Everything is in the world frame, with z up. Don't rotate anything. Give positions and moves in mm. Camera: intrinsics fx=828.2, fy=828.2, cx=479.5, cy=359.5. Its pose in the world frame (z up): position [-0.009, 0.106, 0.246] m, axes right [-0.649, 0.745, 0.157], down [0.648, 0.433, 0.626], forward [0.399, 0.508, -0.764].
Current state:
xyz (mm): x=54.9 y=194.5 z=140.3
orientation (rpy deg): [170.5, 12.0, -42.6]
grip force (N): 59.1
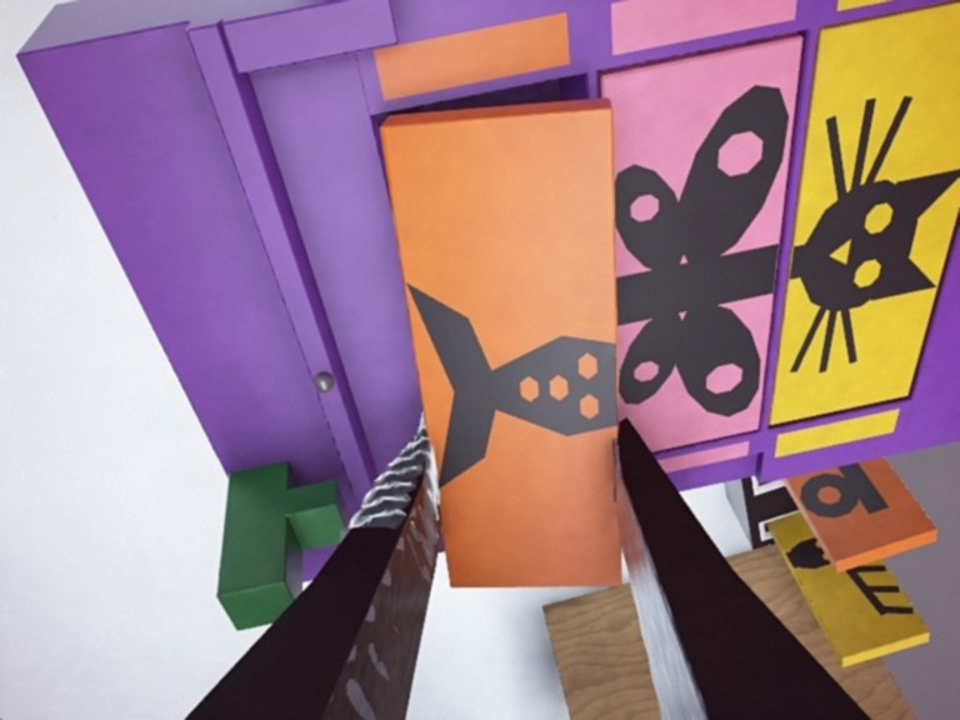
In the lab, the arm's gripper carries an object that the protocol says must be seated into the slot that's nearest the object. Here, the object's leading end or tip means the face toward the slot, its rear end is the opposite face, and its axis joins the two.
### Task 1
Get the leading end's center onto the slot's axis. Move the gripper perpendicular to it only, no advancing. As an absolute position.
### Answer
x=55.8 y=197.8 z=140.3
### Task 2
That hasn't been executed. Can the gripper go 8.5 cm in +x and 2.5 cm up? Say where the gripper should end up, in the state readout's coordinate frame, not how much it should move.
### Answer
x=139.9 y=194.5 z=165.3
